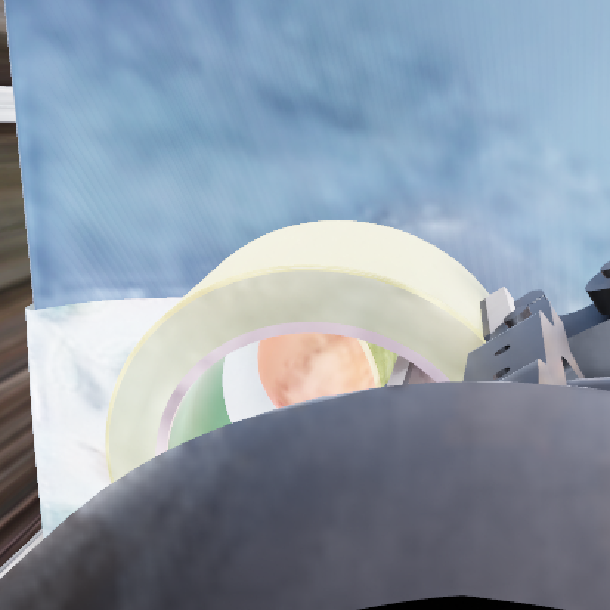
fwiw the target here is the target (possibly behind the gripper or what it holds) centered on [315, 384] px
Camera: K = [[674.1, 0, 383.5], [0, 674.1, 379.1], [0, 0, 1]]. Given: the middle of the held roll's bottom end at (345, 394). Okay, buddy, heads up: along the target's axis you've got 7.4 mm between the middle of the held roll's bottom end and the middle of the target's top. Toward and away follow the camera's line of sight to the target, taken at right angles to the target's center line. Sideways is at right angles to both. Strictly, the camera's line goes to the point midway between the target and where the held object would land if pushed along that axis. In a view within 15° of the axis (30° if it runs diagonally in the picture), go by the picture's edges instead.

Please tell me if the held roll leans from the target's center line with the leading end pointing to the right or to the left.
Left
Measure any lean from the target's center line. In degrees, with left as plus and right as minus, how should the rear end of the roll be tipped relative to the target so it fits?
+4°
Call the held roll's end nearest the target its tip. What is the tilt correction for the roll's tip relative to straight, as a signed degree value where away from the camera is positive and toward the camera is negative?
+2°
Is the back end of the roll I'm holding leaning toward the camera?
No.
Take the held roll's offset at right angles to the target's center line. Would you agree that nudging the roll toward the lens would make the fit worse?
Yes
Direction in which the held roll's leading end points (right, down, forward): [0.06, -0.41, 0.91]
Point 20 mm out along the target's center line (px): (301, 409)
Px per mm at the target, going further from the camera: 2.9
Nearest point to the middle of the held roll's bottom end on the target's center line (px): (310, 393)
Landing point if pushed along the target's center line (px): (348, 385)
